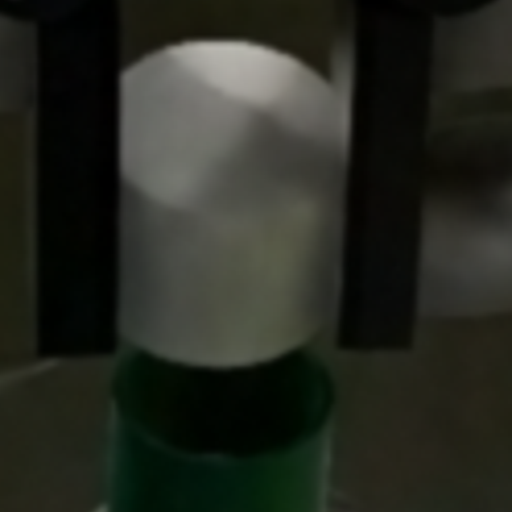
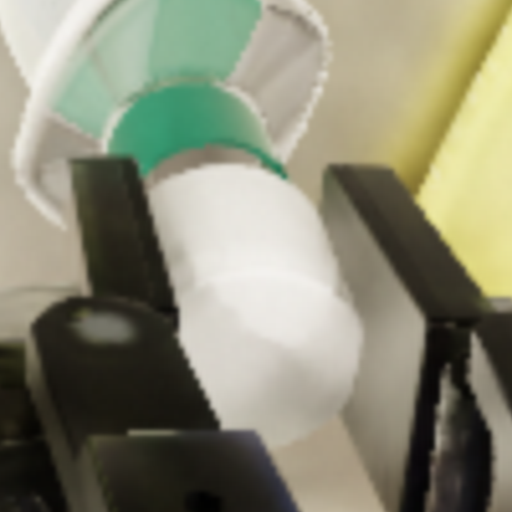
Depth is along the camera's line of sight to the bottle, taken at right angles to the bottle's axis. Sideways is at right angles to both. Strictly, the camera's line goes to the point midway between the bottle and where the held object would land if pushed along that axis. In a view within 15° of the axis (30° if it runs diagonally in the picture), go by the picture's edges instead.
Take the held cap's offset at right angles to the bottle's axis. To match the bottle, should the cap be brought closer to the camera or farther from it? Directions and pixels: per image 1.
Closer

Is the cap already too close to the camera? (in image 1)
No

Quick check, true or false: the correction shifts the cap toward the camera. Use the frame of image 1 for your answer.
True

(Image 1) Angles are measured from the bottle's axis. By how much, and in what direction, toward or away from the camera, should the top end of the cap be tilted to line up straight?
6° away from the camera

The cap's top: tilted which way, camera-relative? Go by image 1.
Toward the camera.

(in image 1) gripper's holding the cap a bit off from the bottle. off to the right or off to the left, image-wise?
to the left

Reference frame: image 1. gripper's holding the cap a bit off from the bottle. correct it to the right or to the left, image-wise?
to the right

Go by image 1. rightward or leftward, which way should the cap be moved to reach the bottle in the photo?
rightward
